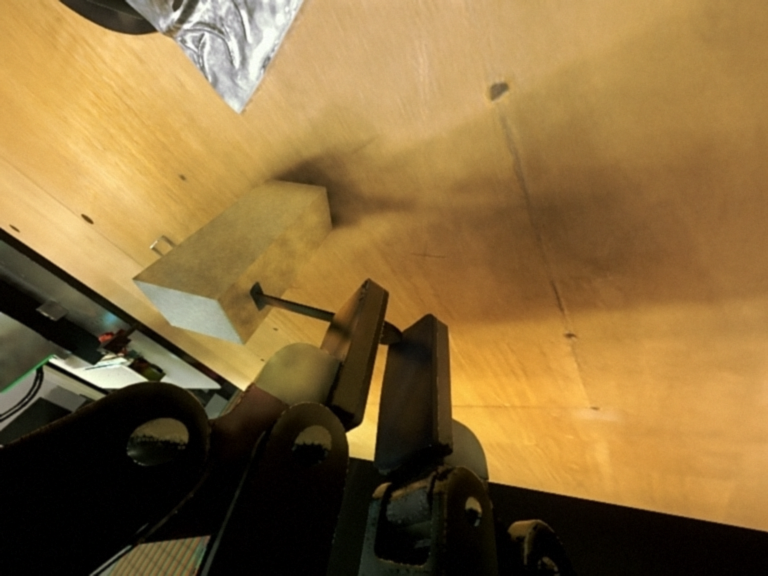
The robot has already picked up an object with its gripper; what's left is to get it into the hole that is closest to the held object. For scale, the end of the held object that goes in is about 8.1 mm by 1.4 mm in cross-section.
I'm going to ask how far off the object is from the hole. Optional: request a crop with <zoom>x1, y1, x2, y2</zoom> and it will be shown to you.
<zoom>200, 250, 340, 390</zoom>
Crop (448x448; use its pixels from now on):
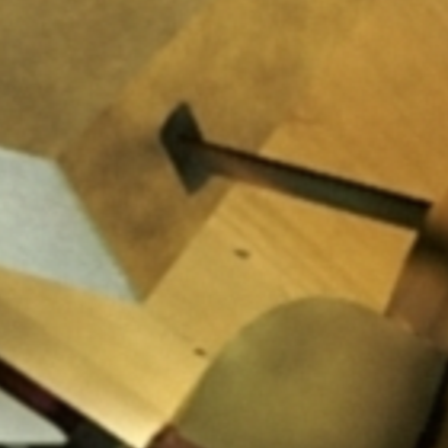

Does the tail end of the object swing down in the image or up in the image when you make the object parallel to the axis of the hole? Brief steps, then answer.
Leading end at (190, 153)
20 mm back along its center line: (339, 196)
If it were straight, that would be at (348, 190)
The difference has a component of 7.2 px down in the image
At about 9.27 px/mm, that's 7.2 / 9.27 = 0.8 mm
Its tail end leans asin(0.8 / 20) = 2° that way, so its leading end points up in the image
Final answer: up

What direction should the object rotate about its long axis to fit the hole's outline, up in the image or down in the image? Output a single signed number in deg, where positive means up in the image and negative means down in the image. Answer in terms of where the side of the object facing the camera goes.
+15

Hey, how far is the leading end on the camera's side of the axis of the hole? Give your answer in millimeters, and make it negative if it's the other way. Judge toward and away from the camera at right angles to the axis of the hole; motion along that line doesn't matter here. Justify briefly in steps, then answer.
Leading end at (190, 153), hole at (188, 151)
Gap along the axis ≈ 2.0 mm
Pushed straight in, it lands at (175, 150)
Its miss has a component of 13.1 px towards the camera
Scale that way ≈ 5.4 px/mm
Offset = 13.1 / 5.4 = 2.4 mm
Final answer: +2.4

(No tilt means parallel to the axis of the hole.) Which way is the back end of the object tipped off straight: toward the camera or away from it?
The back end is tipped toward the camera.

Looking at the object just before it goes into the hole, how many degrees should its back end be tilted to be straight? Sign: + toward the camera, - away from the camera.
-4°

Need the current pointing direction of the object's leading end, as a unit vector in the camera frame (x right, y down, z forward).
[-0.93, -0.22, 0.28]

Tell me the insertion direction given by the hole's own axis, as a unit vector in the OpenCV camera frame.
[-0.96, -0.20, 0.21]
